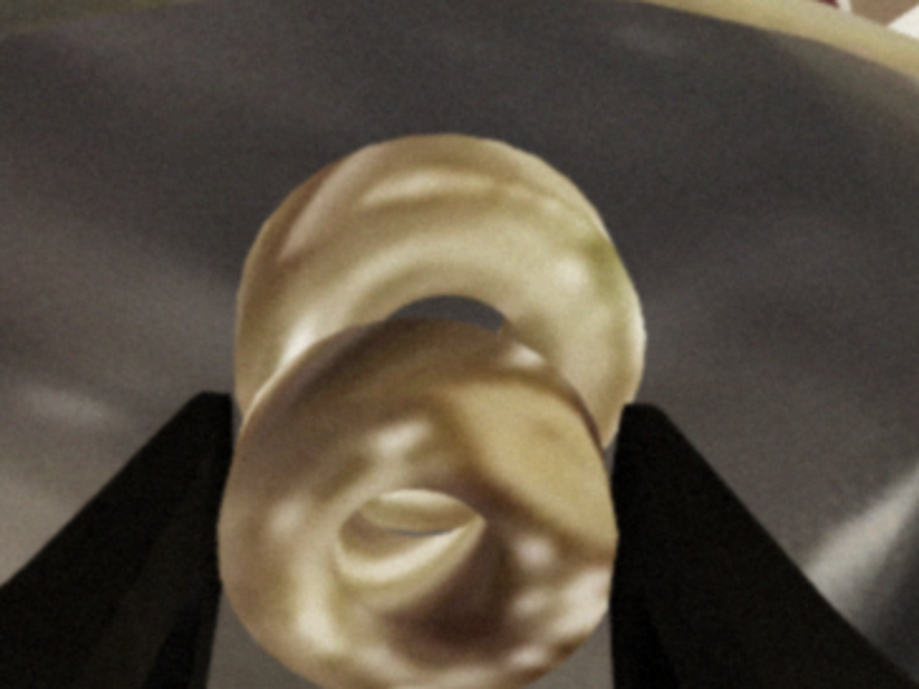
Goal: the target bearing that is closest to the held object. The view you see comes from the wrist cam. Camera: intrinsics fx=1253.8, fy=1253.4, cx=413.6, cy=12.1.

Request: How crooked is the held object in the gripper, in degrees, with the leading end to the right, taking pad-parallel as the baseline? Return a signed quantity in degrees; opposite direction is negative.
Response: 0
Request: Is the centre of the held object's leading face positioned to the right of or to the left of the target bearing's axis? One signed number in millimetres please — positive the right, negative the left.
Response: -3.9
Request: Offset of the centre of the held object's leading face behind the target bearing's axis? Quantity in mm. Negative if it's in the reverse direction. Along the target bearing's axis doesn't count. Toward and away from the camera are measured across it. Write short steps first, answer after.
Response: Leading end at (420, 475), target bearing at (442, 366)
Gap along the axis ≈ 8.5 mm
Pushed straight on, it lands at (410, 416)
Its miss has a component of 43.4 px away from the viewer
Scale that way ≈ 8.52 px/mm
Offset = 43.4 / 8.52 = 5.1 mm
So: +5.1
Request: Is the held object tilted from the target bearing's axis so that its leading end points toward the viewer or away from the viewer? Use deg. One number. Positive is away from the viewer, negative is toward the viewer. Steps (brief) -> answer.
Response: Leading end at (420, 475)
10 mm back along its center line: (416, 557)
If it were straight, that would be at (432, 557)
The difference has a component of 2.2 px toward the viewer
At about 9.31 px/mm, that's 2.2 / 9.31 = 0.2 mm
Its tail end leans asin(0.2 / 10) = 1° that way, so its leading end points away from the viewer
So: +1
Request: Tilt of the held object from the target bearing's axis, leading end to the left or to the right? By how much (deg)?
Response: right, 8°
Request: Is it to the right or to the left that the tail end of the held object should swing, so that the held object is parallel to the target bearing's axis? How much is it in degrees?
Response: right, 8°
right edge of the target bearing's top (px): (645, 326)
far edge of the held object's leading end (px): (446, 618)
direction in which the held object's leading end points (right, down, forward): [0.04, -0.34, 0.94]
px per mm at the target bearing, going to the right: 10.3
